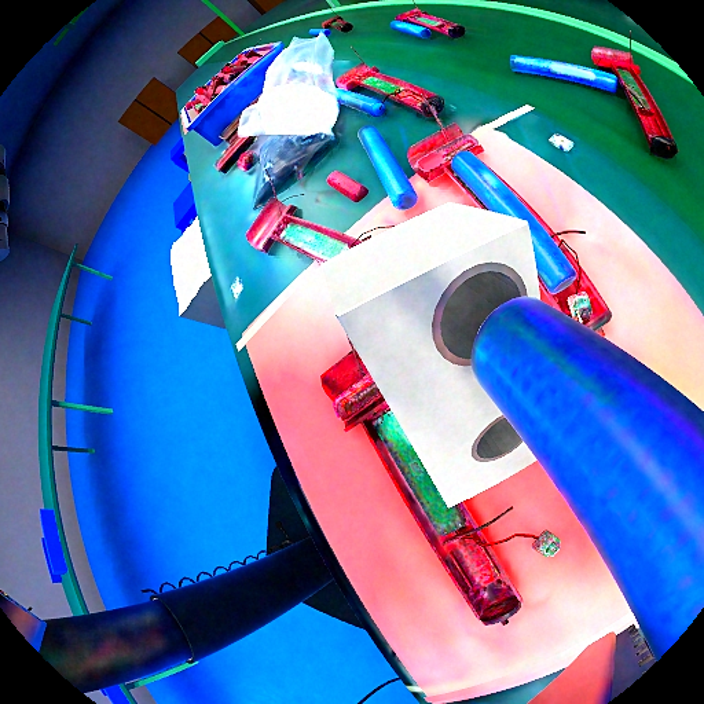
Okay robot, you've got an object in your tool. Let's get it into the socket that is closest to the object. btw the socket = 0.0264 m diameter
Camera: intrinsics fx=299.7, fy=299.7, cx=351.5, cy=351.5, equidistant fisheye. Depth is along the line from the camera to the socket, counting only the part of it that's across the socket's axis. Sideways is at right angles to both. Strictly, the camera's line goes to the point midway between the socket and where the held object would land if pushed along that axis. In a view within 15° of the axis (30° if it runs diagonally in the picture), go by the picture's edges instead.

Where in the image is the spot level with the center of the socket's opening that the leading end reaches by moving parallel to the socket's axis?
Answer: (483, 317)
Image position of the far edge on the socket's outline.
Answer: (508, 339)
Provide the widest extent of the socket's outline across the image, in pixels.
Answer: 96 px
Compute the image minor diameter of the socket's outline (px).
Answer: 72 px
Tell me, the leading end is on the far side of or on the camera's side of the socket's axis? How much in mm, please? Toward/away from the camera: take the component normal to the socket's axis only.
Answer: Camera's side, 0.2 mm
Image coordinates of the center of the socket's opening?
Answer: (483, 317)
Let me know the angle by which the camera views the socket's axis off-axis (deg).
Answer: 42°
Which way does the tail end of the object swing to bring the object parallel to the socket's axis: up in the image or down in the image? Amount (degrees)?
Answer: Down, 2°
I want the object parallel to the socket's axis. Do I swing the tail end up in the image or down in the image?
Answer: Down
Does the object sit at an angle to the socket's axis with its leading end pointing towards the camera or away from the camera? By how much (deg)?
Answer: Away, 5°
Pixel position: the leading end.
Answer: (511, 343)
